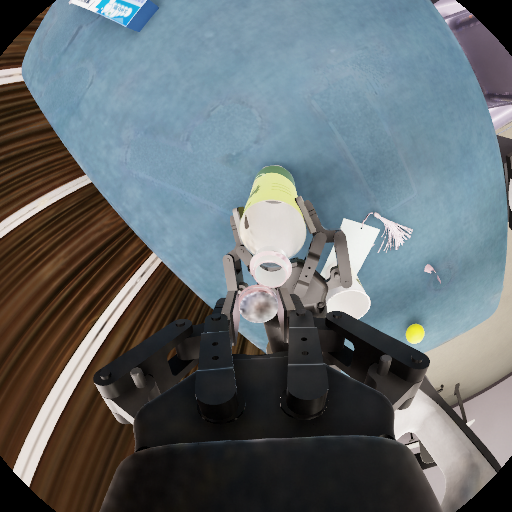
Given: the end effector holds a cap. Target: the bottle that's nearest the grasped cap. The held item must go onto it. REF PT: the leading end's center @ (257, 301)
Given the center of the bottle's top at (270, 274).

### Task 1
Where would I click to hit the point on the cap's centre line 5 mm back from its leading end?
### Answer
(258, 305)
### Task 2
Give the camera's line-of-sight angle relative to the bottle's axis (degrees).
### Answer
39
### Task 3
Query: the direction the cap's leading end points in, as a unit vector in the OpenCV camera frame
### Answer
[-0.01, -0.38, 0.93]
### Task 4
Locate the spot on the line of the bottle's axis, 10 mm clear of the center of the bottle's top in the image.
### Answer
(268, 284)
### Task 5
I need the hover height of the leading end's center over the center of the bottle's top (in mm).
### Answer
10.7
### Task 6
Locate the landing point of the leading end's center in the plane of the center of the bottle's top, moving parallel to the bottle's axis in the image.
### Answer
(259, 291)
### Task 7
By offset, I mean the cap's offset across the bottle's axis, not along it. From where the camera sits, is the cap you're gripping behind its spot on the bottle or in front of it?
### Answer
Behind
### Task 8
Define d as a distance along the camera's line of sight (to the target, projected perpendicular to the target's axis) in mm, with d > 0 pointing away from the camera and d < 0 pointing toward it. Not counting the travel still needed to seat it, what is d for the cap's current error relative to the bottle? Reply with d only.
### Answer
17.7
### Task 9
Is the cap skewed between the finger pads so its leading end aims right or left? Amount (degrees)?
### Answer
0°
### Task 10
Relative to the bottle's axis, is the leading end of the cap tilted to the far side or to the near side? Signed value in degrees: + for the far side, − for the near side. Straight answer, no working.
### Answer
13
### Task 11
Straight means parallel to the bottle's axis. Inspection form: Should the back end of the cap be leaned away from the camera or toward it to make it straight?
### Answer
The back end should be leaned 13° away from the camera.
